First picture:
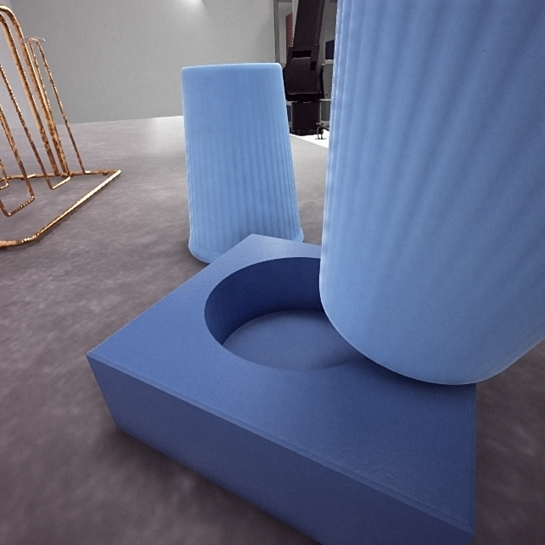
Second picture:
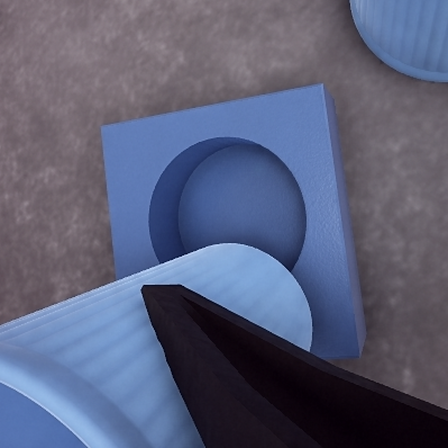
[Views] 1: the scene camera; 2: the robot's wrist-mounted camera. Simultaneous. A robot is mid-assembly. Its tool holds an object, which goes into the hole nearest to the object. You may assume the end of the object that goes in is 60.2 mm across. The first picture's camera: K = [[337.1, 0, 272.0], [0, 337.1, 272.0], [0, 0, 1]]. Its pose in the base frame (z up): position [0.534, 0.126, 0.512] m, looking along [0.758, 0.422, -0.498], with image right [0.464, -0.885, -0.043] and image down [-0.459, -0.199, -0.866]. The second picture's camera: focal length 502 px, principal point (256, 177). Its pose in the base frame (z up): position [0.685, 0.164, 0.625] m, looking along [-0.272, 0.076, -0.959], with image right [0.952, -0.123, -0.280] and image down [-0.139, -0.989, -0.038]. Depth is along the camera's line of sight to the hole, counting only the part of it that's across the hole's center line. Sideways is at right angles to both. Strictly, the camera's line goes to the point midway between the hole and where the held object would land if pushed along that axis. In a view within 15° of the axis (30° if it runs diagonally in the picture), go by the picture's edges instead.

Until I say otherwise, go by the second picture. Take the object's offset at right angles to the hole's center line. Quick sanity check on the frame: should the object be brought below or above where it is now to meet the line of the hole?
Above
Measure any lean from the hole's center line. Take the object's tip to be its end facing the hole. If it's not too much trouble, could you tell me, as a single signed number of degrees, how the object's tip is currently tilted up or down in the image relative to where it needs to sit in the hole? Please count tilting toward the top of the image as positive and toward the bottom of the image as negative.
+8.5°
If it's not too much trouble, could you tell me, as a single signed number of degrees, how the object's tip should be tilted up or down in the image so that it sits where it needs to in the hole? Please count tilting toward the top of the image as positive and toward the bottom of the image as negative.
-8.5°
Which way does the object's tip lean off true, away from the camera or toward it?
Toward
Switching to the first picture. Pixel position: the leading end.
(411, 302)
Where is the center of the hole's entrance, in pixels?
(298, 300)
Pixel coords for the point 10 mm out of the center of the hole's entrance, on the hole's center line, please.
(298, 274)
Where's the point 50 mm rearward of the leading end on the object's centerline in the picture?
(497, 124)
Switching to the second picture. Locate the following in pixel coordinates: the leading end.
(239, 316)
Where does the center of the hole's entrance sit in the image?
(223, 220)
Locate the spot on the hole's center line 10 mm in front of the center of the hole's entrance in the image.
(214, 221)
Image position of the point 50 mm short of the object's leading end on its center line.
(164, 394)
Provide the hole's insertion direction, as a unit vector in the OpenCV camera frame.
[0.28, 0.04, 0.96]
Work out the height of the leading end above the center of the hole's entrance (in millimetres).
6.4 mm
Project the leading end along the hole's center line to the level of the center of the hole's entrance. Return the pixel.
(244, 312)
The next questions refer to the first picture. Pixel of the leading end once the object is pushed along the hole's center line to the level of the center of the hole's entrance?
(408, 320)
